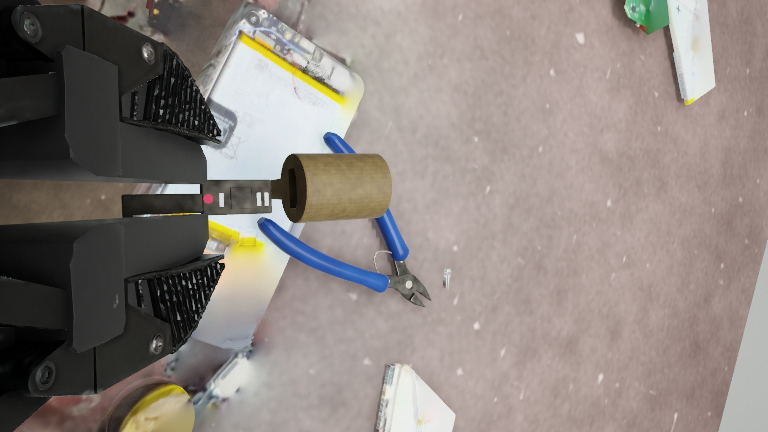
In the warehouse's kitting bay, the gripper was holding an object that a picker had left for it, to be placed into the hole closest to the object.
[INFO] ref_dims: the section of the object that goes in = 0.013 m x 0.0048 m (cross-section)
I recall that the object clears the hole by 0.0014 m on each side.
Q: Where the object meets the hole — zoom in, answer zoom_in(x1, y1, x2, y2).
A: zoom_in(130, 110, 320, 300)
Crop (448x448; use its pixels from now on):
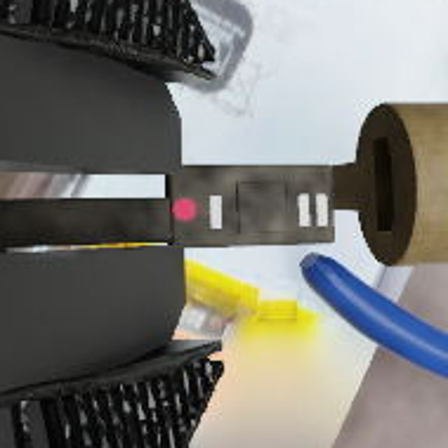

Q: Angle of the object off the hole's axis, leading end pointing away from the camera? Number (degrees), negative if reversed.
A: -1

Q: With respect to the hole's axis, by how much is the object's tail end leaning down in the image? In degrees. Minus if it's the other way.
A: -1

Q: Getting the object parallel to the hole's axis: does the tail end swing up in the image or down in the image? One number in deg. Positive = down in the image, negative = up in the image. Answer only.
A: +1

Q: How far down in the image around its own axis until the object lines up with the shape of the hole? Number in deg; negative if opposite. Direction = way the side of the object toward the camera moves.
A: +2

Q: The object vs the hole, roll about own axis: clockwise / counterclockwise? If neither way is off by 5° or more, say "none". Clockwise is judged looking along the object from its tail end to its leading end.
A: none

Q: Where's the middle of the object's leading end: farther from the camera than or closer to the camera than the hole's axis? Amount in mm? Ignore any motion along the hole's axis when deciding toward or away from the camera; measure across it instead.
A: Farther, 2 mm

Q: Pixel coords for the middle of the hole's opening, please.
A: [383, 185]

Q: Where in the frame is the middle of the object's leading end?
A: [330, 204]

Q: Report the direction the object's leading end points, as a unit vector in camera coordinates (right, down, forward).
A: [0.86, -0.03, 0.52]

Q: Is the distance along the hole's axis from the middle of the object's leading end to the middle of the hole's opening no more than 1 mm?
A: No

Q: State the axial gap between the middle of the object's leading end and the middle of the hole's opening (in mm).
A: 9 mm

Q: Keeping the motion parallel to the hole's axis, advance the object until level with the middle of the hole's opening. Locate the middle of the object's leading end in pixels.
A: [380, 202]
